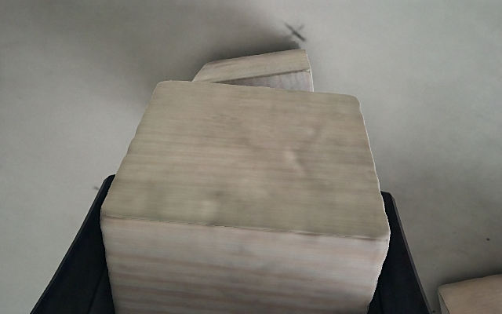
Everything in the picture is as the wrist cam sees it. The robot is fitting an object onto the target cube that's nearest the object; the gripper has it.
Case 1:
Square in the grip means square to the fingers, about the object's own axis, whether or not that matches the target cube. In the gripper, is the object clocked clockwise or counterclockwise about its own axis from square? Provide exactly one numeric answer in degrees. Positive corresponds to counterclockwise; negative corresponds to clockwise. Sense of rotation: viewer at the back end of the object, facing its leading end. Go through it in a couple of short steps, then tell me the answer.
Across its leading end, its midline runs from (163, 156) to (343, 171)
Square in the fingers, that would run from (163, 157) to (343, 170)
So it's rolled about 1° clockwise
Final answer: -1
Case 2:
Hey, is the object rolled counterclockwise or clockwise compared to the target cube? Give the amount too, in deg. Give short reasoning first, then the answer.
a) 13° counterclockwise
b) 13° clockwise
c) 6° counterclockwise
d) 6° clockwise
Across its leading end, its midline runs from (163, 156) to (343, 171)
Matched to the target cube, that would run from (166, 172) to (344, 154)
So it's rolled about 13° clockwise
Final answer: b
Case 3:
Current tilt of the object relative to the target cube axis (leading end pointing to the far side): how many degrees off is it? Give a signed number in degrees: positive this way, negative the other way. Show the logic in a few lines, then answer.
If it were straight, the object would be seen about 22° from end-on
It's seen about 37° from end-on
Its back end leans 37 - 22 = 15° to the far side, so its leading end points to the near side
Final answer: -15
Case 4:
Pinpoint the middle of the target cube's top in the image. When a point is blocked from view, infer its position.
(257, 137)
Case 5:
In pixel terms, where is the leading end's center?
(253, 164)
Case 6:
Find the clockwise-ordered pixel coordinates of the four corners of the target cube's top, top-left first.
(186, 86), (311, 68), (324, 185), (209, 198)
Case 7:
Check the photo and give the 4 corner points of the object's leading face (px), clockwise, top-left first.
(158, 77), (360, 93), (329, 234), (167, 220)
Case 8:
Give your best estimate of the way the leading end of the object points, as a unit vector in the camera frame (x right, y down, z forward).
[0.06, -0.59, 0.80]
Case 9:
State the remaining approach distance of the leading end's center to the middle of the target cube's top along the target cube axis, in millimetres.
21.7 mm
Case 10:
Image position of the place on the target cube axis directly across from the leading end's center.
(253, 163)
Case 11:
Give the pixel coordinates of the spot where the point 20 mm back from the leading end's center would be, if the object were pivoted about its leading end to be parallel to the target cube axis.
(248, 195)
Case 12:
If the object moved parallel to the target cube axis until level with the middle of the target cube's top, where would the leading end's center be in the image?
(256, 138)
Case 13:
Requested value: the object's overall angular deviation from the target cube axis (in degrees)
15
